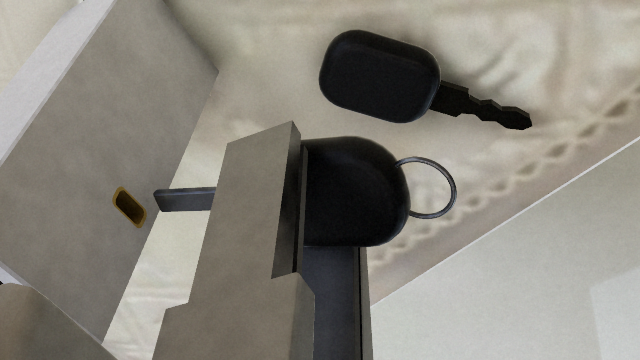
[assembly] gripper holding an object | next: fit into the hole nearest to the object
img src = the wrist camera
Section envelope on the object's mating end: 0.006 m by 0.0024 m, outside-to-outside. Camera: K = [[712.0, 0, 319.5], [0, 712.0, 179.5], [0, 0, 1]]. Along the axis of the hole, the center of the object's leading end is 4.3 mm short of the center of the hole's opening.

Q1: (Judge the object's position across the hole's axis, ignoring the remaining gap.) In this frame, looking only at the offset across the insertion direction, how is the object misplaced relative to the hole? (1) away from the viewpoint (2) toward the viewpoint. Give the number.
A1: 1
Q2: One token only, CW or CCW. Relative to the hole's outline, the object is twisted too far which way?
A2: CW
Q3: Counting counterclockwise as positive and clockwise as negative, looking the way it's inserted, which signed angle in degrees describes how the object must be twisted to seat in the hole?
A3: 12.8°
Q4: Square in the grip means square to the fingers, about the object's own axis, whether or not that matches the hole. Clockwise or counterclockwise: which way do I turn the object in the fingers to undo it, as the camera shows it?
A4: counterclockwise
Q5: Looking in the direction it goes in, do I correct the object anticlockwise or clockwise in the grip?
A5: anticlockwise
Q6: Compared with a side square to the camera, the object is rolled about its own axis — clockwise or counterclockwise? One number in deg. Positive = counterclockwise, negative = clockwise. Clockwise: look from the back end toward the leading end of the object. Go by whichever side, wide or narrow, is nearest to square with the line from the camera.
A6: 32.2
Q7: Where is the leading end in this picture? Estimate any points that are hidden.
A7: (158, 200)
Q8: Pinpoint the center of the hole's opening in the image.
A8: (130, 207)
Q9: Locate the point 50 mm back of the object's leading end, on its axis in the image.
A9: (336, 192)
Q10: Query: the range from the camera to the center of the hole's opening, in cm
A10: 18.1 cm
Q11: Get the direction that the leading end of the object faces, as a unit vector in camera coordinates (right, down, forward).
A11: [-0.88, 0.05, 0.47]
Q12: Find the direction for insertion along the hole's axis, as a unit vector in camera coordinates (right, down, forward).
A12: [-0.84, 0.31, 0.45]
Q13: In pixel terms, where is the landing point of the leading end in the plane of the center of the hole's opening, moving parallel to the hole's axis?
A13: (145, 205)
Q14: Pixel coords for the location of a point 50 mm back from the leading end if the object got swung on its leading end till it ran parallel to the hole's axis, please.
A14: (326, 133)
